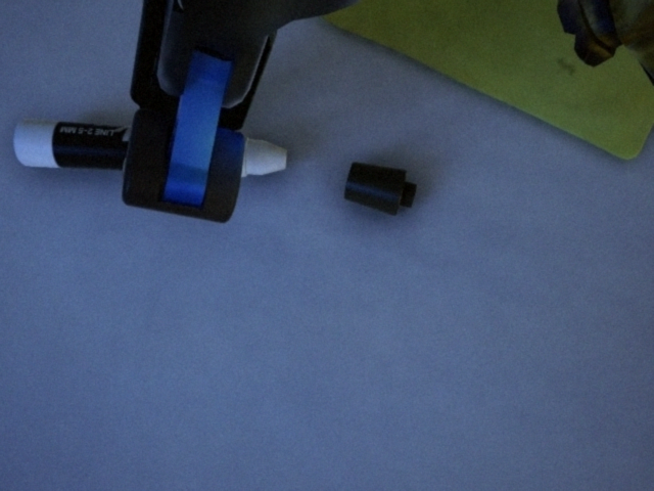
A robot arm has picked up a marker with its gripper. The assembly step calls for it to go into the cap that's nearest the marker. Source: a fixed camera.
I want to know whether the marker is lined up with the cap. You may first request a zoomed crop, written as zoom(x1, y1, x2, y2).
zoom(230, 90, 380, 240)
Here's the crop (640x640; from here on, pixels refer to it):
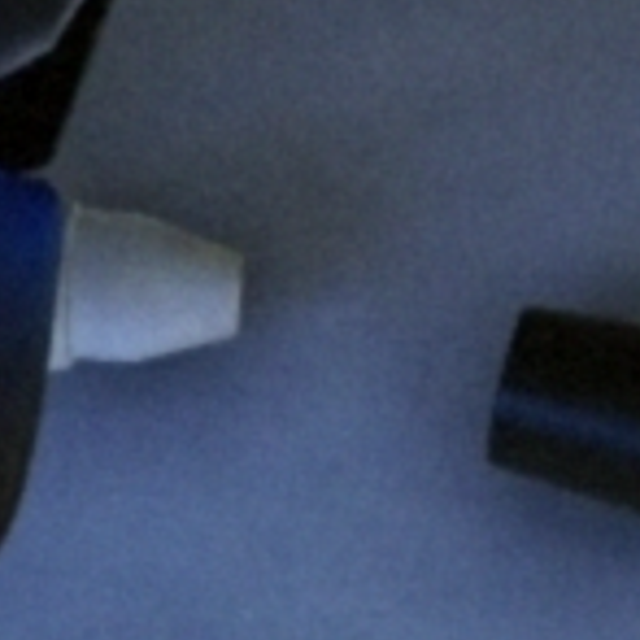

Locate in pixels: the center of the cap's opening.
(506, 385)

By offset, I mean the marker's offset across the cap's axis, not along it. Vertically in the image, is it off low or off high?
High

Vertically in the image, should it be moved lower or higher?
Lower

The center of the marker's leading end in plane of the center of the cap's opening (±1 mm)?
No

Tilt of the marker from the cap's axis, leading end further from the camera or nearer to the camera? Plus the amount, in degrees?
Further, 9°

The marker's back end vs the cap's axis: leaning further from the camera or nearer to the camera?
Nearer

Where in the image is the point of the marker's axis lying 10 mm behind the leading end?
(136, 288)

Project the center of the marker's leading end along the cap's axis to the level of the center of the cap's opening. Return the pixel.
(513, 360)

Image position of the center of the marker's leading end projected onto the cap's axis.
(231, 319)

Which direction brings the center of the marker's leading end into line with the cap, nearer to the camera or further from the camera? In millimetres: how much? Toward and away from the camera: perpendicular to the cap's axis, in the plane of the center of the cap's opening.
Can't tell exactly from this view: somewhere between 6 mm nearer and 14 mm further. I'd look again from closer, or from another side.

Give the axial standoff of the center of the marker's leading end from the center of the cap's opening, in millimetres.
28 mm

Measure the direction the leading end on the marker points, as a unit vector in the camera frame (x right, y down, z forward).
[1.00, 0.06, 0.04]

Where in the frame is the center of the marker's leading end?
(238, 294)
